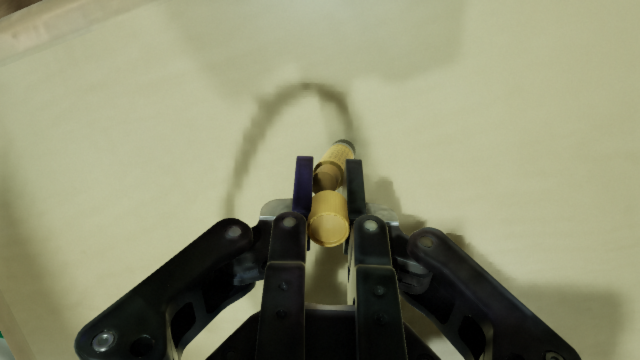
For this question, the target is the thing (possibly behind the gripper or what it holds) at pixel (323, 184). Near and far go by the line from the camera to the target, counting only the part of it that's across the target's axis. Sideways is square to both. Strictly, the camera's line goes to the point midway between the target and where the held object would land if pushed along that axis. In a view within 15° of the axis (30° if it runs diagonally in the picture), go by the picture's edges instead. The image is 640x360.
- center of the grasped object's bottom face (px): [328, 206]
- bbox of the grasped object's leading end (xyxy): [308, 189, 348, 222]
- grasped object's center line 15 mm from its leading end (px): [328, 230]
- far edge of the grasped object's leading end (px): [319, 221]
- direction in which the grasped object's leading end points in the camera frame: [0.02, -0.50, 0.87]
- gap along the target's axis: 16.3 mm
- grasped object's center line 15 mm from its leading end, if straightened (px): [321, 221]
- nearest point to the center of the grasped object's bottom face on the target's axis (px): [315, 196]
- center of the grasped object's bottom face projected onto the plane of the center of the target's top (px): [334, 193]
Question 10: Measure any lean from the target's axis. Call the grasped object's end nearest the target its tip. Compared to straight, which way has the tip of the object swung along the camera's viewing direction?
Toward the camera
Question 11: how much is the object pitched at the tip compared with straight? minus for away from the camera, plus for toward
+8°
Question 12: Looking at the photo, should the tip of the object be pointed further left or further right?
It should be pointed further right.
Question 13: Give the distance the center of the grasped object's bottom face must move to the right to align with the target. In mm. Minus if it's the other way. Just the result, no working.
-6.1
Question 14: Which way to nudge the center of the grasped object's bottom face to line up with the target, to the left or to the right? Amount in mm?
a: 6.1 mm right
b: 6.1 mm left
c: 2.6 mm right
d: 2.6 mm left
b
